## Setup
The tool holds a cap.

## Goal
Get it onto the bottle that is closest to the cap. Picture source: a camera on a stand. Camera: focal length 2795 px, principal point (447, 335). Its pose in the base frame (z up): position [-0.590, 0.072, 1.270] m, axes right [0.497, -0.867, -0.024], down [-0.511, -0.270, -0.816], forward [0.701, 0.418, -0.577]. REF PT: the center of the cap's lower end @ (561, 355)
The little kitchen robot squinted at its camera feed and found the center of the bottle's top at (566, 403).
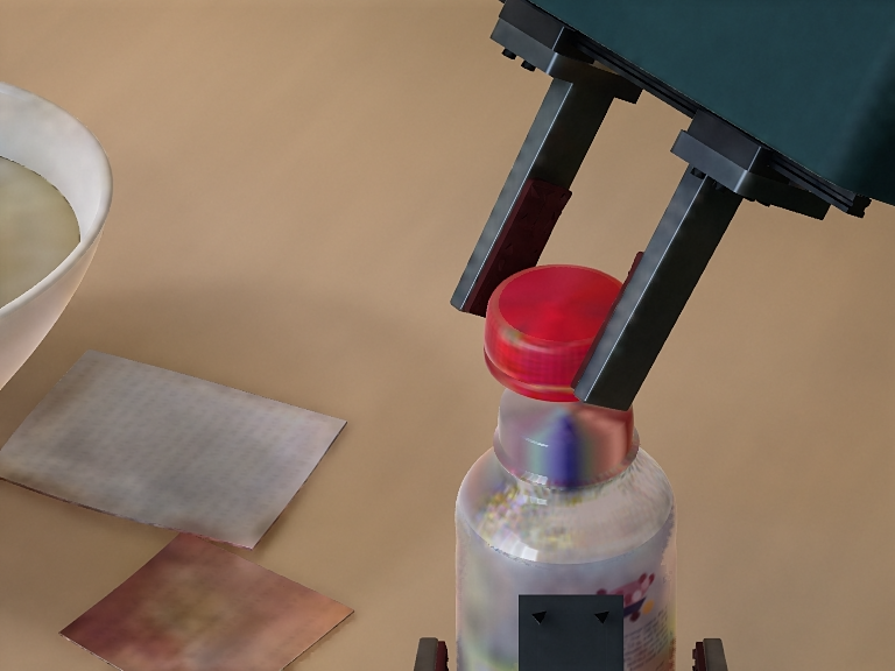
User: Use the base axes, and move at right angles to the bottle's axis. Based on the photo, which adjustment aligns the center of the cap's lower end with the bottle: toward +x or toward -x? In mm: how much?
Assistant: +x, 1.4 mm
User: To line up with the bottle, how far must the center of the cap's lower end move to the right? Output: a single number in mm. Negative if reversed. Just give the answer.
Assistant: 1.2
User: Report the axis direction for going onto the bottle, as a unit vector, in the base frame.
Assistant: [0.00, 0.00, -1.00]
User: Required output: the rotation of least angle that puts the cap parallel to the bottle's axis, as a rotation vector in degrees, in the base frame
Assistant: [-1, 1, 0]
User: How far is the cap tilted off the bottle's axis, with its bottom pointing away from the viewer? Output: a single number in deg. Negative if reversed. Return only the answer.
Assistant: 1
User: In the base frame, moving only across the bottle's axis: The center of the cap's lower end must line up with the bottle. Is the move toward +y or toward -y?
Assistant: -y
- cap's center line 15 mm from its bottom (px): (562, 310)
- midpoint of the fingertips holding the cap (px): (537, 353)
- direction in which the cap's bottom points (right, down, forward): [0.01, 0.80, 0.59]
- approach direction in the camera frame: [0.02, 0.82, 0.58]
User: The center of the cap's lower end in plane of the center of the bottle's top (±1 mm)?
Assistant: no
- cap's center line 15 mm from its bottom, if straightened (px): (561, 309)
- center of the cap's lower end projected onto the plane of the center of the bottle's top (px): (561, 405)
